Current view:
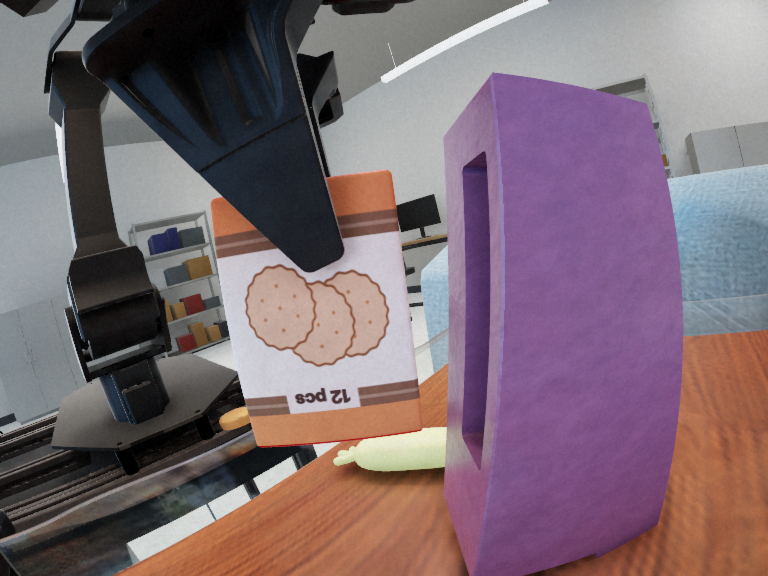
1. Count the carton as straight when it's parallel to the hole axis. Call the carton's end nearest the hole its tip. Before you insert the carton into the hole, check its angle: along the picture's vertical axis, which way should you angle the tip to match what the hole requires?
Down
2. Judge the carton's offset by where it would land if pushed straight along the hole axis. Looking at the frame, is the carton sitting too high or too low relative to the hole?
Too high
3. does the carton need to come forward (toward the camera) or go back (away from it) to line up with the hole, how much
forward, 18.5 mm
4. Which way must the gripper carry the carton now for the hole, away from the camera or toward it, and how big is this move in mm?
Toward the camera, 18.5 mm.
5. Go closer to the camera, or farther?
Closer.
